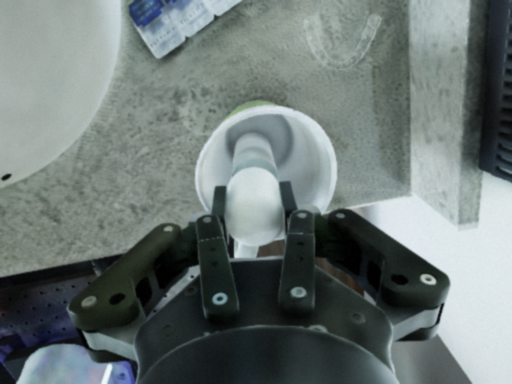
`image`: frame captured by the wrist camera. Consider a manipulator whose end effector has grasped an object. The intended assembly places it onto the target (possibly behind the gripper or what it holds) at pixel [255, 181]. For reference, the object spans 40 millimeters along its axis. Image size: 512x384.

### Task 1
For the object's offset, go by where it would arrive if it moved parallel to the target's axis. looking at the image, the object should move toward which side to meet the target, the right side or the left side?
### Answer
the right side
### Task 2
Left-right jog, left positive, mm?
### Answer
-2.1 mm
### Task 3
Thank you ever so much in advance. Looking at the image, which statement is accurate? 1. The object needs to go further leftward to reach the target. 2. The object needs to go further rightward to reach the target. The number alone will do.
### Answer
2
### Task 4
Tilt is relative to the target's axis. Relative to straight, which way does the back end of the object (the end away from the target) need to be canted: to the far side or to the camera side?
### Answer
Camera side
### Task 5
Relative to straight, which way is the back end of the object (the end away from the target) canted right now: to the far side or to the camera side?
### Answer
Far side
